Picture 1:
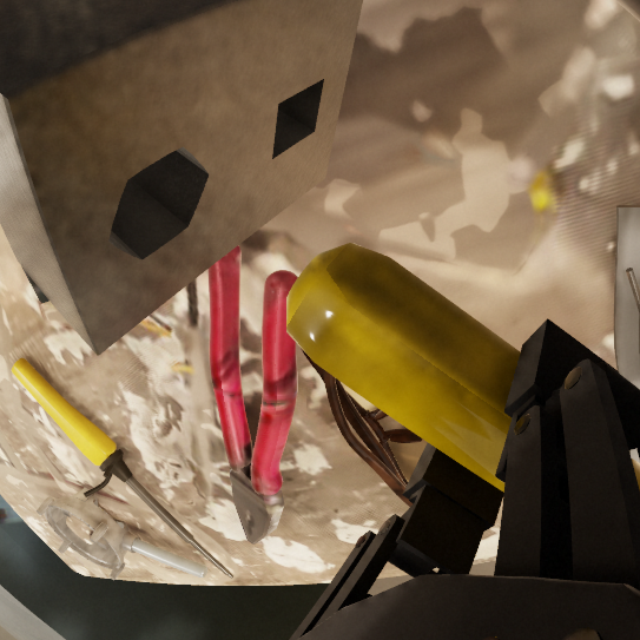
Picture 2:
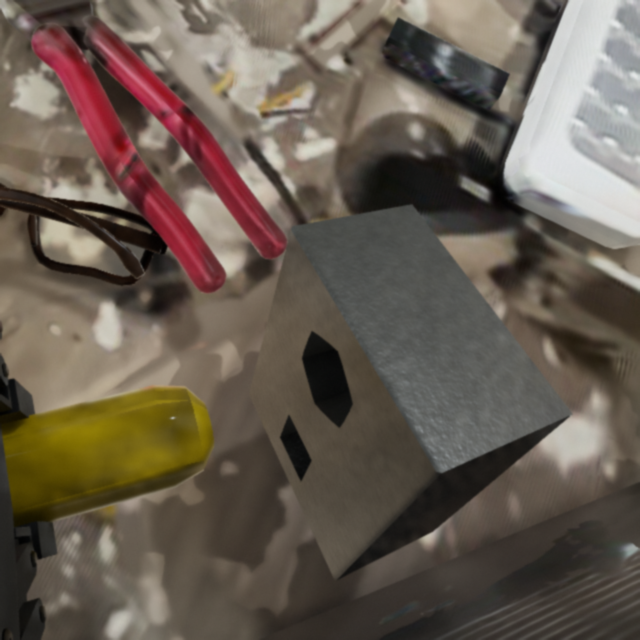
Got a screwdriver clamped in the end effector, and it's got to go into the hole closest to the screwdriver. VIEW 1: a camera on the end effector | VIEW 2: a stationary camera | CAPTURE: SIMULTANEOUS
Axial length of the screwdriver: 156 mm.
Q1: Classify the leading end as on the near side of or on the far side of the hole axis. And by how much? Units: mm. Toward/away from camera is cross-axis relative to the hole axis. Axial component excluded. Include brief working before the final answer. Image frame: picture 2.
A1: Picture 2: leading end at [209, 425], hole at [325, 379]
Picture 1: leading end at [304, 276], hole at [161, 206]
Let g be the gap along the axis, d the offset away from picture 2's camera, and s the offset downward in picture 2
s ≈ 2.0 mm
In picture 2 it looks 33.4 mm out along the axis: 0.91 g + 0.42 d = 33.4
In picture 1 it looks -6.9 mm across the axis (down is positive): -0.6 d - 0.8 s = -6.9
Solving: g = 32.6 mm, d = 8.8 mm
So: far side, 8.8 mm

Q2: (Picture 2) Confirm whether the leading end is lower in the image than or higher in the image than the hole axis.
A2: lower

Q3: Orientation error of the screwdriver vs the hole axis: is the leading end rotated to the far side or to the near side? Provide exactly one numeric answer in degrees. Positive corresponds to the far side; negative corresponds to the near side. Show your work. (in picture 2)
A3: If it were straight, the screwdriver would be seen about 78° from end-on
It's seen about 85° from end-on
Its tail end leans 85 - 78 = 7° to the far side, so its leading end points to the near side
So: -7

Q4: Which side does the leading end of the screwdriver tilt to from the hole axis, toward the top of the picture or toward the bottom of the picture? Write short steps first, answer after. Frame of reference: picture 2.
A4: Leading end at [209, 425]
30 mm back along its center line: [91, 454]
If it were straight, that would be at [92, 463]
The difference has a component of 9.3 px toward the top of the picture
At about 4.05 px/mm, that's 9.3 / 4.05 = 2.3 mm
Its tail end leans asin(2.3 / 30) = 4° that way, so its leading end points toward the bottom of the picture
So: down
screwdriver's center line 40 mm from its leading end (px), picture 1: [468, 395]
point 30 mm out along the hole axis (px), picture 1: [264, 290]
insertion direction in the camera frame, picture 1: [-0.77, -0.55, 0.32]
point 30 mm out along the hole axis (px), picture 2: [224, 412]
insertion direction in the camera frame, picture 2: [0.87, -0.23, 0.43]
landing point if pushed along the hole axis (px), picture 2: [315, 390]
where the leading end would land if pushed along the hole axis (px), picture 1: [192, 191]
